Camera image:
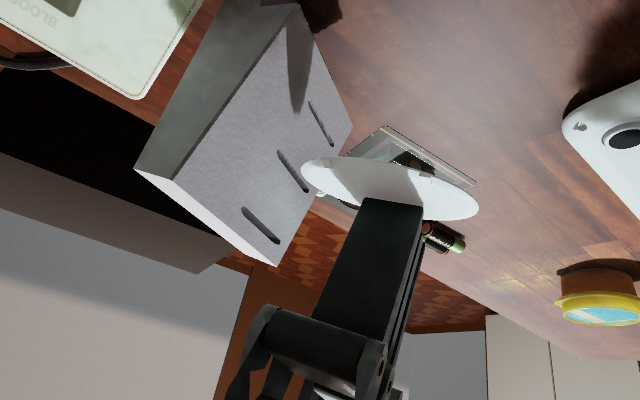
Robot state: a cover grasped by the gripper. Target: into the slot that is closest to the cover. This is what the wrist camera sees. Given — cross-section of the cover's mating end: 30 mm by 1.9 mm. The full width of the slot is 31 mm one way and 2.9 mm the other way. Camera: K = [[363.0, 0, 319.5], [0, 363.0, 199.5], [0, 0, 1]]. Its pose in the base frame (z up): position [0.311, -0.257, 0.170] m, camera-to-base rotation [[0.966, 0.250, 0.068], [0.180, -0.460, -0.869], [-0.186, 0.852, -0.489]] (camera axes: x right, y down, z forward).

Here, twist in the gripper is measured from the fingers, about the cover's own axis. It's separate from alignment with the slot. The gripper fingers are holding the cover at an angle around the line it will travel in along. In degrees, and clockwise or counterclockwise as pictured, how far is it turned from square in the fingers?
9 degrees, counterclockwise
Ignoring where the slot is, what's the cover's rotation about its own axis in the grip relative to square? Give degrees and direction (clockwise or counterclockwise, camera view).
9° counterclockwise
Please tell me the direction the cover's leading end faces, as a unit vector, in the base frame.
[-0.88, -0.43, -0.21]
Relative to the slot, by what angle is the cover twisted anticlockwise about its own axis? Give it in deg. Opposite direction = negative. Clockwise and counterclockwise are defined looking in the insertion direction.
1
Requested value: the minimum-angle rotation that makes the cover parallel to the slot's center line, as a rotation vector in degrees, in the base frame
[1, -5, 7]
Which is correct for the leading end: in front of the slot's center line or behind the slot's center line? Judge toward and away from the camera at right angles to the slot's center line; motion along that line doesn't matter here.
In front
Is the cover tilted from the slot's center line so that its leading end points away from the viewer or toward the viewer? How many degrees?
Toward, 8°
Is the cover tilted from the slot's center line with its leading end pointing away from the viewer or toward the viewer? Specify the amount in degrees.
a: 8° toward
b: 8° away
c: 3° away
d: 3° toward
a
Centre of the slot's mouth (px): (293, 173)
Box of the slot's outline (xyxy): [277, 150, 308, 192]
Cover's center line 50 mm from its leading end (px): (423, 197)
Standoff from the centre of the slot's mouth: 6.2 mm
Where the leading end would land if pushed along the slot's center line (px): (291, 171)
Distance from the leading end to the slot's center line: 2.1 mm
